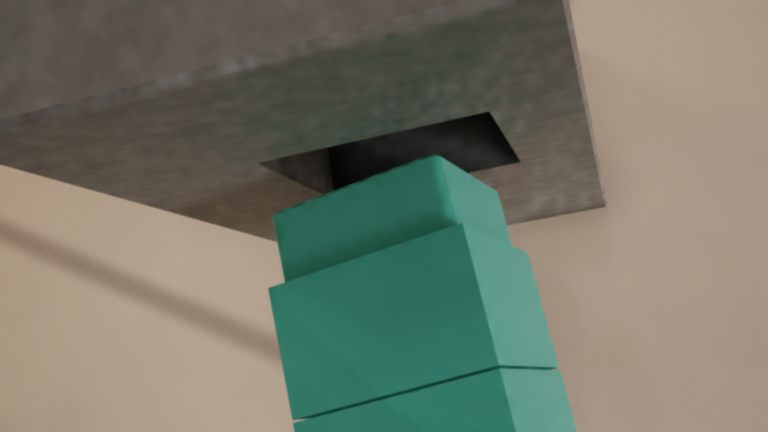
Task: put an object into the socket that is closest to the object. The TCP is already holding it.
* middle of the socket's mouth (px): (400, 162)
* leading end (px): (389, 201)
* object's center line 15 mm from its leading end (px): (422, 340)
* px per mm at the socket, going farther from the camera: 2.3
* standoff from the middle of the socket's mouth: 3.7 mm
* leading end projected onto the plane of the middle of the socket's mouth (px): (384, 167)
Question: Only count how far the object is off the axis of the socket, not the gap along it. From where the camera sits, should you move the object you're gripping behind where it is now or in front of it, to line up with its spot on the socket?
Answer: In front
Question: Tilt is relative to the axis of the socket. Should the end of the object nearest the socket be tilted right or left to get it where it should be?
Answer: right
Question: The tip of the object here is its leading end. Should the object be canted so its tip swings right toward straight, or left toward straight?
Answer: Right
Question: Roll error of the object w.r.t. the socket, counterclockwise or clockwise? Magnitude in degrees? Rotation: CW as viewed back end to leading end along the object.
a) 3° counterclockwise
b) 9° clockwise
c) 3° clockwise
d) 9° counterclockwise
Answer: d
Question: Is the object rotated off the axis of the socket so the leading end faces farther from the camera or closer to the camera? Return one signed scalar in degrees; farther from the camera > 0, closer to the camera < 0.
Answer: 6
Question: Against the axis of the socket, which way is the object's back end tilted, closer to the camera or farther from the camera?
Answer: closer
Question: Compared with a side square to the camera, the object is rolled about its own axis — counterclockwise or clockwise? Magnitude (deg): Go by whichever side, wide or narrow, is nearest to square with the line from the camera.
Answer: 22° counterclockwise
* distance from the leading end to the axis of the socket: 1.9 mm
